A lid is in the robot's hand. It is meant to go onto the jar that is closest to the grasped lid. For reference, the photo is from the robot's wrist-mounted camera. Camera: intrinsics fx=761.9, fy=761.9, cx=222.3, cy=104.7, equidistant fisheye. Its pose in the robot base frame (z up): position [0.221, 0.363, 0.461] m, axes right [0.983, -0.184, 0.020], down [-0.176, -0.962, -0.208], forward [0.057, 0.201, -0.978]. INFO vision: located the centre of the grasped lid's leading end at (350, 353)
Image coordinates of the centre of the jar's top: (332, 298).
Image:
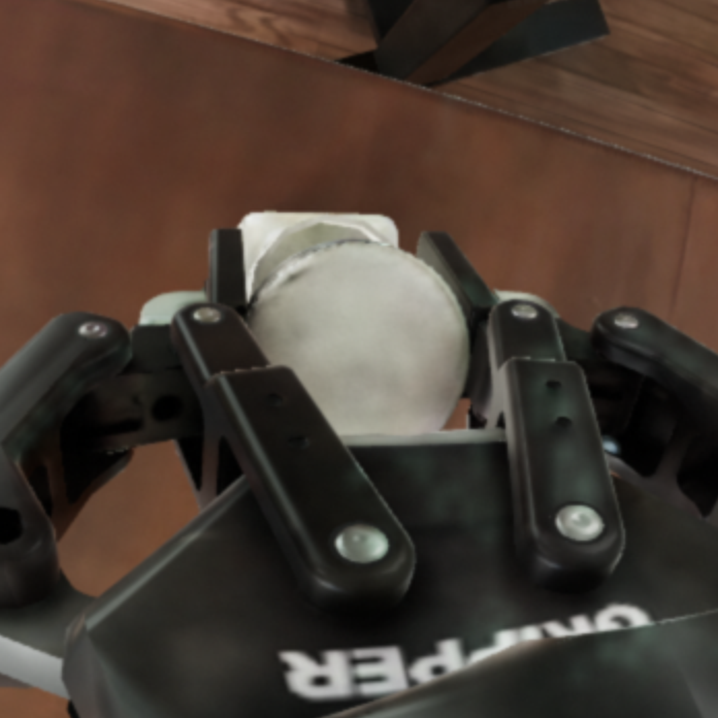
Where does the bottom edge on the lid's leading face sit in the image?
(348, 464)
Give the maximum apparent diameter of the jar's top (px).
166
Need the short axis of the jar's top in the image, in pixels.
161
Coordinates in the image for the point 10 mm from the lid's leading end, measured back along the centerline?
(359, 360)
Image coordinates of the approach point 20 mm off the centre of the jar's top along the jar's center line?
(348, 302)
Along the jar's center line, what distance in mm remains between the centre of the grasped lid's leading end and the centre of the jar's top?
Hard to tell when looking along the axis: probably 26 to 44 mm. A look from the side would settle it.
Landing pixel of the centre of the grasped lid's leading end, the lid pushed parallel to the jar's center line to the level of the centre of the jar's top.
(327, 339)
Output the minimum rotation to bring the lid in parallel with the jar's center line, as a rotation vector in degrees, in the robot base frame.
[-1, 1, 0]
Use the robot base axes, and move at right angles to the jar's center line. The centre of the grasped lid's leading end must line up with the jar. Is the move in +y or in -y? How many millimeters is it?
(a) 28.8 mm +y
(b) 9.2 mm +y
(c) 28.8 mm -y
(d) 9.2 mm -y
b
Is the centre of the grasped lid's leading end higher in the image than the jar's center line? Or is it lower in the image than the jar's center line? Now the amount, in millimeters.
9.6 mm lower
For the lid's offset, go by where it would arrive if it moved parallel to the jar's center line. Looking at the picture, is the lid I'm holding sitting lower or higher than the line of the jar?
lower
